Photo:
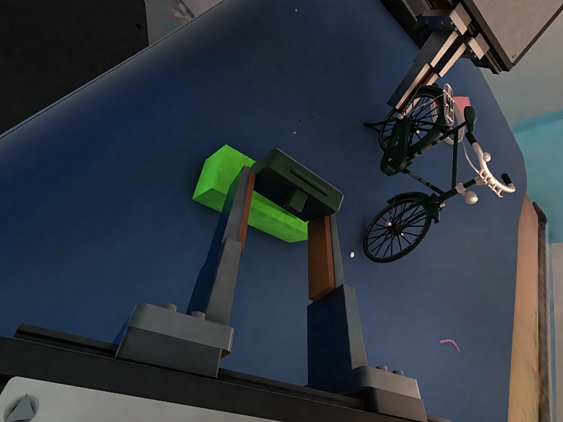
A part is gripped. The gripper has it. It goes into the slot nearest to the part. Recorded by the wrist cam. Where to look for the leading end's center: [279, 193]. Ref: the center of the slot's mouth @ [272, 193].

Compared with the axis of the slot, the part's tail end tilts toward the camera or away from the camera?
Toward
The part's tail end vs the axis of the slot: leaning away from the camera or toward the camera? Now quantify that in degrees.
Toward, 10 degrees
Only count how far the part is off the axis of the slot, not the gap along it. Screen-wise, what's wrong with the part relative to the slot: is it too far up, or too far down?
It's too far down on the screen.
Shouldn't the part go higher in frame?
Yes
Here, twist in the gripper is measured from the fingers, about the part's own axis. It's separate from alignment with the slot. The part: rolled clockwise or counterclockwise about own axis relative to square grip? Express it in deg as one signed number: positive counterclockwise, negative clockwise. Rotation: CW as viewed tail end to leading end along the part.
-7
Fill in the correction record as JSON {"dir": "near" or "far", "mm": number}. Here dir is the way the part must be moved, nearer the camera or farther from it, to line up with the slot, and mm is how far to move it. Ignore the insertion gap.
{"dir": "far", "mm": 13.5}
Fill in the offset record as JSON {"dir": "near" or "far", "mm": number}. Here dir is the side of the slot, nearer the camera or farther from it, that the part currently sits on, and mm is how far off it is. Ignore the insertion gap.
{"dir": "near", "mm": 13.5}
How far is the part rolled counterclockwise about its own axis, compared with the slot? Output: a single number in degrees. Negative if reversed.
-9
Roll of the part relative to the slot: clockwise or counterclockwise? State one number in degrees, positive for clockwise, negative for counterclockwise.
9
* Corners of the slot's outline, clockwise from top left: [245, 164], [302, 196], [297, 219], [237, 190]
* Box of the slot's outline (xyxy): [237, 164, 302, 219]
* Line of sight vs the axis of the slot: 39 degrees
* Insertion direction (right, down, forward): [-0.60, 0.19, 0.77]
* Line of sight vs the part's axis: 30 degrees
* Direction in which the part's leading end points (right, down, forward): [-0.45, 0.17, 0.87]
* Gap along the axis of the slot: 22.8 mm
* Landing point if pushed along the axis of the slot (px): [257, 202]
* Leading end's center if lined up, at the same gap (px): [295, 184]
